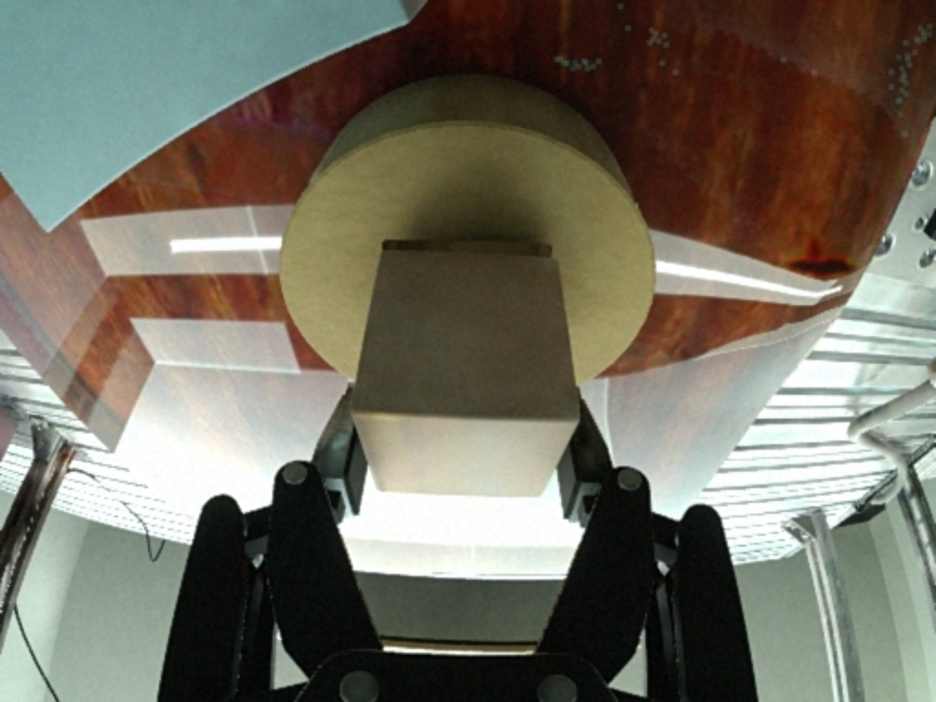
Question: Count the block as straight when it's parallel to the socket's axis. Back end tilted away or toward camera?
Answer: away
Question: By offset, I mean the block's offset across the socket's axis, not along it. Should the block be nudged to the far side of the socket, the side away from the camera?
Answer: Yes
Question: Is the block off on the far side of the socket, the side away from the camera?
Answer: No
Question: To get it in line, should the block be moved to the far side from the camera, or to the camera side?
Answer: To the far side from the camera, 3.4 mm.
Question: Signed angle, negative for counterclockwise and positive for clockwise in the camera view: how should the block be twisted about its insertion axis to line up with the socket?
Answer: -2°
